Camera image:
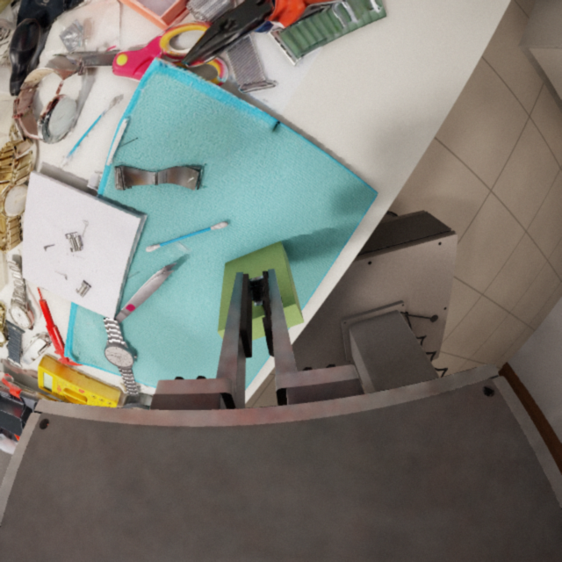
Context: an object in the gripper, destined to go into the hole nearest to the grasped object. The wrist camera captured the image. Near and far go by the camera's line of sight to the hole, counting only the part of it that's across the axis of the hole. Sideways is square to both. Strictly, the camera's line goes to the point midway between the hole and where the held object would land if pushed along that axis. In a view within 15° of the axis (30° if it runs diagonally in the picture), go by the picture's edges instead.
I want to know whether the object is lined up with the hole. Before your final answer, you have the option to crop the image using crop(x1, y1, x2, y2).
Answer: crop(210, 270, 310, 370)
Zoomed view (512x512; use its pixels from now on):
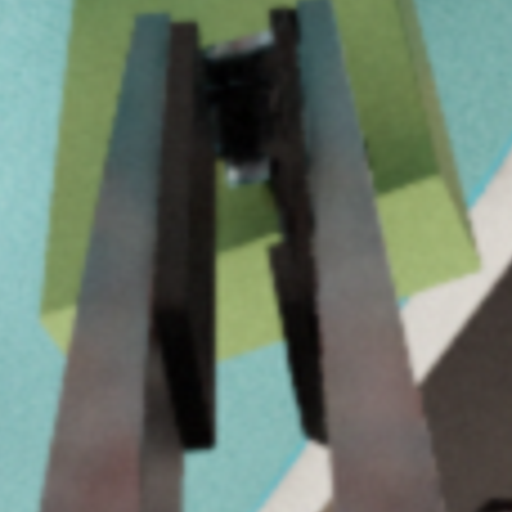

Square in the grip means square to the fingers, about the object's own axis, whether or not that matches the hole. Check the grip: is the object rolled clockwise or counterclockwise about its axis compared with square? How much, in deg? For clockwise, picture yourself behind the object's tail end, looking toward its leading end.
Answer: Counterclockwise, 6 degrees

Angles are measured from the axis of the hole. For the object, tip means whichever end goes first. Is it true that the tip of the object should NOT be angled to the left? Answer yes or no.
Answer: yes

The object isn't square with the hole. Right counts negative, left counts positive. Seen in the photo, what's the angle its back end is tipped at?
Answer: -10°

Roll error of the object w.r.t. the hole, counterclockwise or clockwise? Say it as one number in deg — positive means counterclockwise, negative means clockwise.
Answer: 4

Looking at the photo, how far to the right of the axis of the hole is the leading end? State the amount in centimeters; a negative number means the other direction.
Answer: -0.56

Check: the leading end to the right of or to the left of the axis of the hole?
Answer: Left
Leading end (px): (260, 176)
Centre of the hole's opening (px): (315, 177)
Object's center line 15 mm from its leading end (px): (229, 72)
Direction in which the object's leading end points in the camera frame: [0.19, 0.81, 0.56]
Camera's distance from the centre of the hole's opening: 17.6 cm
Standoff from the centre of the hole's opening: 0.54 cm
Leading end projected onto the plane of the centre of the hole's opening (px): (278, 208)
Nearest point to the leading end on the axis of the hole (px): (298, 144)
